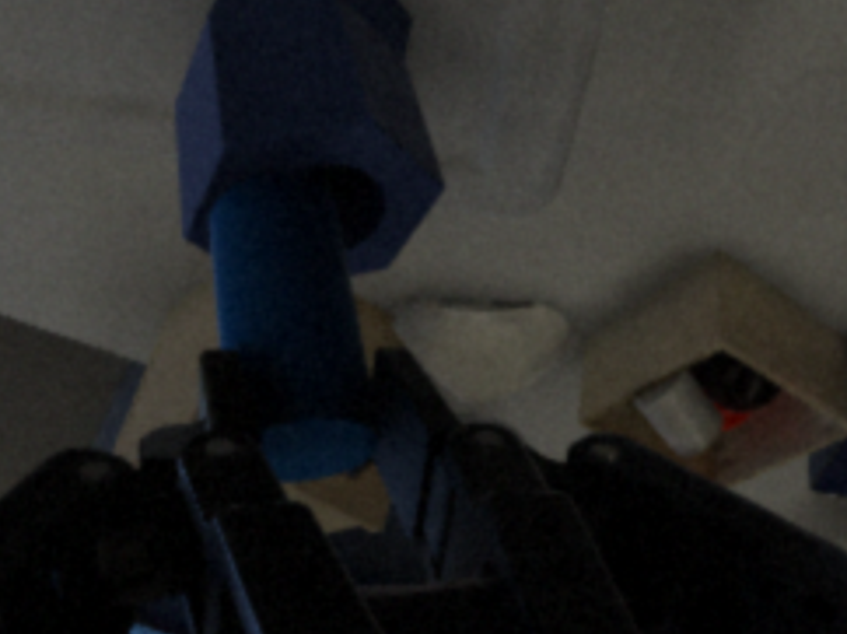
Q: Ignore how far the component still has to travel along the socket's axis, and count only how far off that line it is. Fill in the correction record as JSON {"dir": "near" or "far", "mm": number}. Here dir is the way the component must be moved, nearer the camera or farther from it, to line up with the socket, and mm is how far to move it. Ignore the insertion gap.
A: {"dir": "far", "mm": 3.8}

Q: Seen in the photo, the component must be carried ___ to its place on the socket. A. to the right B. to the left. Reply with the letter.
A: A
